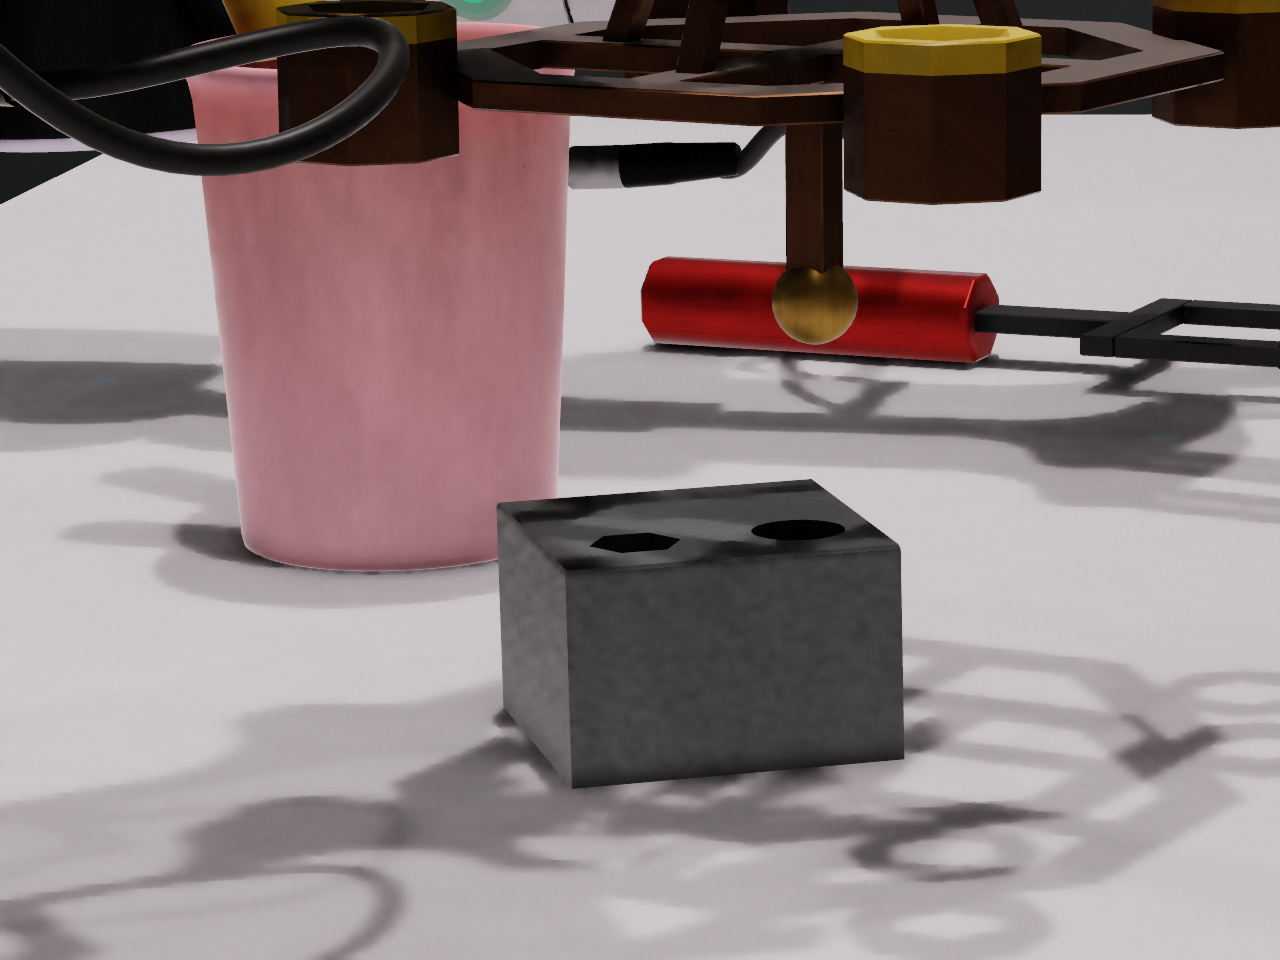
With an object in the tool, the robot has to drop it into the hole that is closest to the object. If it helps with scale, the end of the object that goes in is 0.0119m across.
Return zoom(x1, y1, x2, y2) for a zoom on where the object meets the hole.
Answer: zoom(480, 20, 1080, 620)
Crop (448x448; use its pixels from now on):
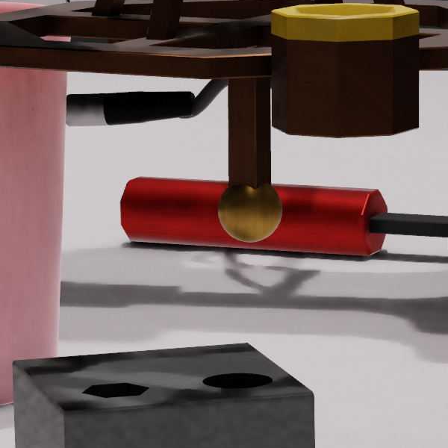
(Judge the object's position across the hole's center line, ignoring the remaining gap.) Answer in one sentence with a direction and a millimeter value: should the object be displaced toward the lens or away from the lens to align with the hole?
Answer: It should be displaced 2 mm away from the lens.
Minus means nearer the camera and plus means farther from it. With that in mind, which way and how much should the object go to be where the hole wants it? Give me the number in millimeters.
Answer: +2 mm
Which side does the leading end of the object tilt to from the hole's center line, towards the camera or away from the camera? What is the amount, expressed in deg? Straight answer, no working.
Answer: 1° towards
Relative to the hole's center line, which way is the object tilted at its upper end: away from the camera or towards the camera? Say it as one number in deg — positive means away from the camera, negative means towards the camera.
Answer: +1
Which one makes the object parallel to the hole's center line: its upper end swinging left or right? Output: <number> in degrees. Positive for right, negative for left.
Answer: -1
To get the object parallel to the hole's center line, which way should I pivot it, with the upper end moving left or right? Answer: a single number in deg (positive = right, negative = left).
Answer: -1
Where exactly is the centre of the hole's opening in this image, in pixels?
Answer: (237, 380)
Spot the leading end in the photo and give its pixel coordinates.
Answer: (250, 241)
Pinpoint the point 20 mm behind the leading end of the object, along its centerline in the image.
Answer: (249, 135)
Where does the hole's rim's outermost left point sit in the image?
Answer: (202, 381)
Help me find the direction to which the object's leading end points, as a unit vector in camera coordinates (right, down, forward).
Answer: [0.01, 0.98, 0.19]
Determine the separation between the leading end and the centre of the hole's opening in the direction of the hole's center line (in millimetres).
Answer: 27
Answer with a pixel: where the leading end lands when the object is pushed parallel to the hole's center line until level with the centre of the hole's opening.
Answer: (253, 382)
